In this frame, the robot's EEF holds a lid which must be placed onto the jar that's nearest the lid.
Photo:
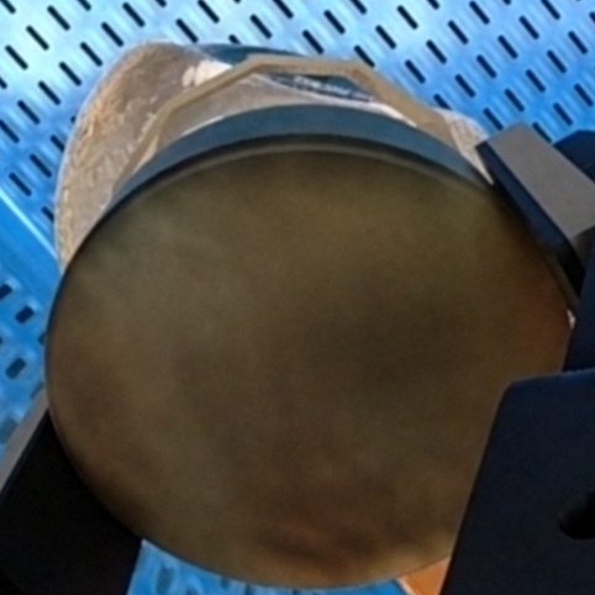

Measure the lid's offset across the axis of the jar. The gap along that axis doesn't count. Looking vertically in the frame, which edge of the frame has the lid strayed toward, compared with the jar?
The bottom edge
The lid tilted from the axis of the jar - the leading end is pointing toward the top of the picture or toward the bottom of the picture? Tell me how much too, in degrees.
up, 14.8°
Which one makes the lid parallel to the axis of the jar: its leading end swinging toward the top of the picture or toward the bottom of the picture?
down
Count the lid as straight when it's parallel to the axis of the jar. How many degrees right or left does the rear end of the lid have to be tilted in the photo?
5.1° right.
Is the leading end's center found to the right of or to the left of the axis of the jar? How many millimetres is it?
right, 0.6 mm
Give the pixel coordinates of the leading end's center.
[306, 326]
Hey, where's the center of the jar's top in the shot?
[298, 246]
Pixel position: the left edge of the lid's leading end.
[80, 320]
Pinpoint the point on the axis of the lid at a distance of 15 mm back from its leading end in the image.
[306, 385]
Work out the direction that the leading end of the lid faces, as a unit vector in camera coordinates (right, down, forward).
[0.03, -0.38, 0.93]
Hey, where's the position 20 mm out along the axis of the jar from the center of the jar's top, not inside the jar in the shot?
[310, 270]
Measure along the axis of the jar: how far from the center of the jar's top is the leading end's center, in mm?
Hard to tell from nearly end-on: probably 7 to 19 mm. A side view would help.
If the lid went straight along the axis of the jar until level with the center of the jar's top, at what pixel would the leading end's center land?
[301, 312]
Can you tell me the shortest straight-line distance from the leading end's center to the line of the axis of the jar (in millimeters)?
10.3 mm
